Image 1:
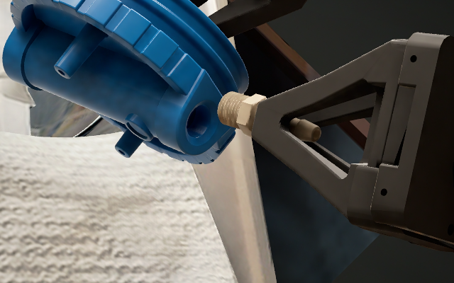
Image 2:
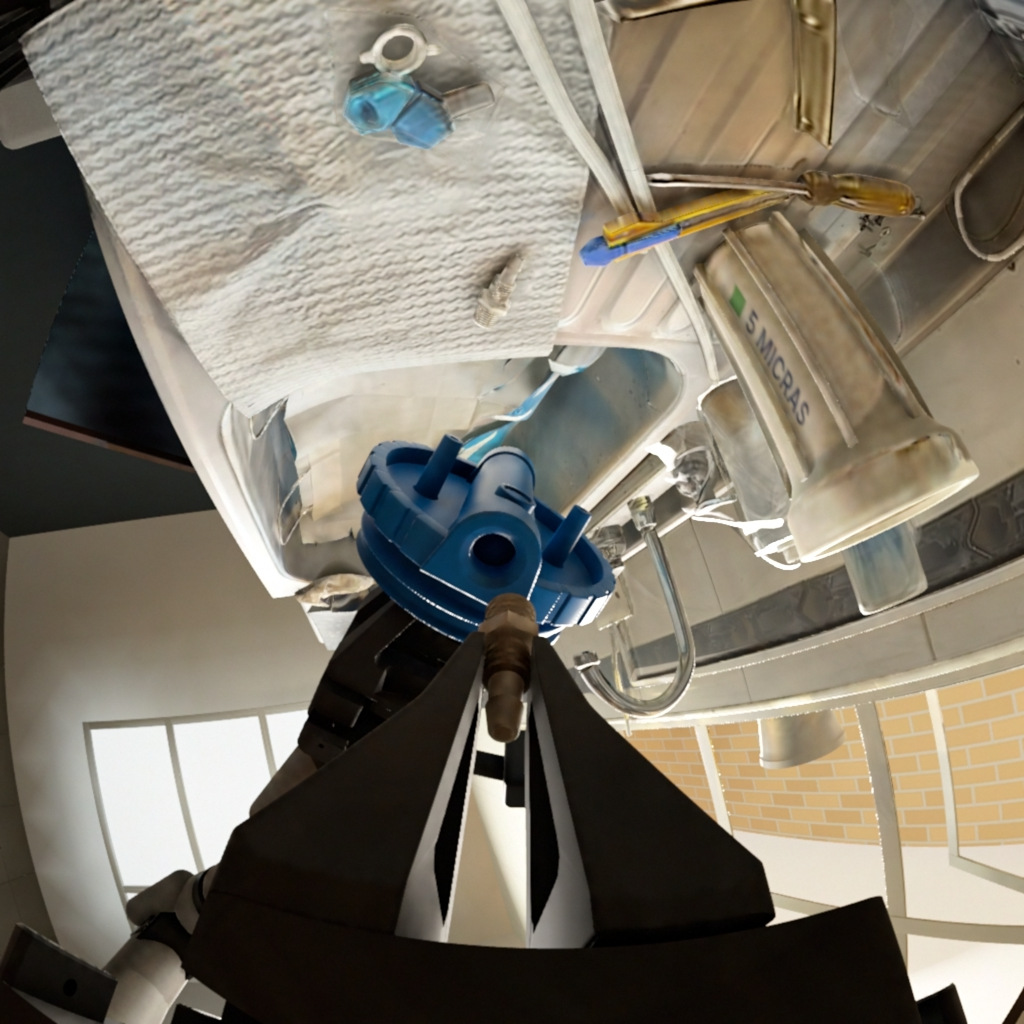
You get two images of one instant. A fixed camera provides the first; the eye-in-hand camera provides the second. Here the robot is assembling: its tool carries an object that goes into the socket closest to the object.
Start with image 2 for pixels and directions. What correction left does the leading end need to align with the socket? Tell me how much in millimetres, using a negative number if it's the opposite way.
6

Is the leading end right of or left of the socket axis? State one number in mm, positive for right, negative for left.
6

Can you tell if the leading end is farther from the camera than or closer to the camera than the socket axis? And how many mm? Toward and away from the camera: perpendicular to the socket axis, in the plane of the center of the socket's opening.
farther, 9 mm

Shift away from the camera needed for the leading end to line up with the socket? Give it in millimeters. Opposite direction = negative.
-9

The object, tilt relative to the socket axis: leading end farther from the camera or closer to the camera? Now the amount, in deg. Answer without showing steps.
closer, 4°
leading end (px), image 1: [228, 107]
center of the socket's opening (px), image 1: [202, 122]
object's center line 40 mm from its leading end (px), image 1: [307, 131]
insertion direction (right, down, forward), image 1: [-0.72, -0.30, 0.63]
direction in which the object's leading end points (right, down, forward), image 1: [-0.74, -0.24, 0.63]
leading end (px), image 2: [510, 613]
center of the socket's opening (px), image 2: [492, 558]
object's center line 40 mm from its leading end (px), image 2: [504, 718]
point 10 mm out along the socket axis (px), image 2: [490, 572]
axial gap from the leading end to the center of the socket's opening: 15 mm
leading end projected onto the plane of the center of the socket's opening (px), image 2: [511, 589]
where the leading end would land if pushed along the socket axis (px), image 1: [201, 97]
